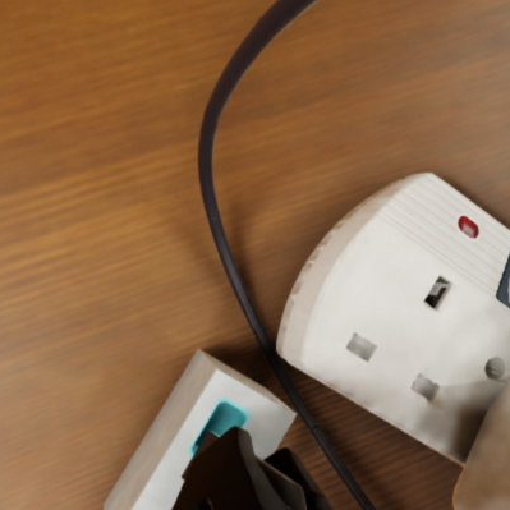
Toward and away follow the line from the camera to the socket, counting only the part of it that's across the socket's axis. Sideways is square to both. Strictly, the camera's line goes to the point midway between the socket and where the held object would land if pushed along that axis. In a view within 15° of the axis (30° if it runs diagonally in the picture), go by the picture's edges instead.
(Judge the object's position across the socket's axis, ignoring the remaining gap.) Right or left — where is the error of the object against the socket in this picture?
Left
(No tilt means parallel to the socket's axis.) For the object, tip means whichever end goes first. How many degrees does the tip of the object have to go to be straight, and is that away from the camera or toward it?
6°, away from the camera
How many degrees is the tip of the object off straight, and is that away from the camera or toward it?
6°, toward the camera
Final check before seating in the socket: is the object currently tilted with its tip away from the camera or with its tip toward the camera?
It is tilted with its tip 6° toward the camera.
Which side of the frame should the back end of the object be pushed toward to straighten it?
Left
